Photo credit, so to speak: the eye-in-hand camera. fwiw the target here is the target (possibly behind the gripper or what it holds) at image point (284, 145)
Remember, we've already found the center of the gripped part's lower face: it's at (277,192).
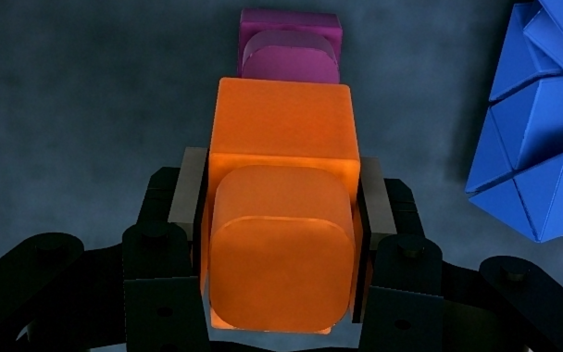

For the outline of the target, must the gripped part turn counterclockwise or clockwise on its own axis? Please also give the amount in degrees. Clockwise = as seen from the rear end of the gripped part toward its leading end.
clockwise, 1.4 deg
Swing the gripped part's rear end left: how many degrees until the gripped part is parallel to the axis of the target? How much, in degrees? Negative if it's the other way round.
-1.2
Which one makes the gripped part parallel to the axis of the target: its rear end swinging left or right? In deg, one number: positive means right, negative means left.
1.2
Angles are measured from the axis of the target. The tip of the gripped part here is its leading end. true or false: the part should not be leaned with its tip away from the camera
false
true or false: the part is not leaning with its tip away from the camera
true
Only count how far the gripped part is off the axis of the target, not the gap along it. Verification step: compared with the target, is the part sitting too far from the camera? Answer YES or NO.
NO
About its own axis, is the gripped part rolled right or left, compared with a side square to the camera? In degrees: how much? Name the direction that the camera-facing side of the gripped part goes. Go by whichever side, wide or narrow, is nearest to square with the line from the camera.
right, 2.9 deg
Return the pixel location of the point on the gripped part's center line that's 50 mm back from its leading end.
(277,320)
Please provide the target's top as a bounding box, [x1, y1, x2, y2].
[231, 42, 344, 238]
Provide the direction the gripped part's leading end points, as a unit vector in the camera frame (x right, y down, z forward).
[0.02, -0.55, 0.83]
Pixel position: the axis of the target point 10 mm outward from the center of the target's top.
(285,158)
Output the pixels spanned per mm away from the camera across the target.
3.1
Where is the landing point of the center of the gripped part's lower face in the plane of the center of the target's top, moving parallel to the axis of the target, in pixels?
(276,140)
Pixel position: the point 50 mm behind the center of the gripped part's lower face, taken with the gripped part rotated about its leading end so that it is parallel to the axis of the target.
(280,294)
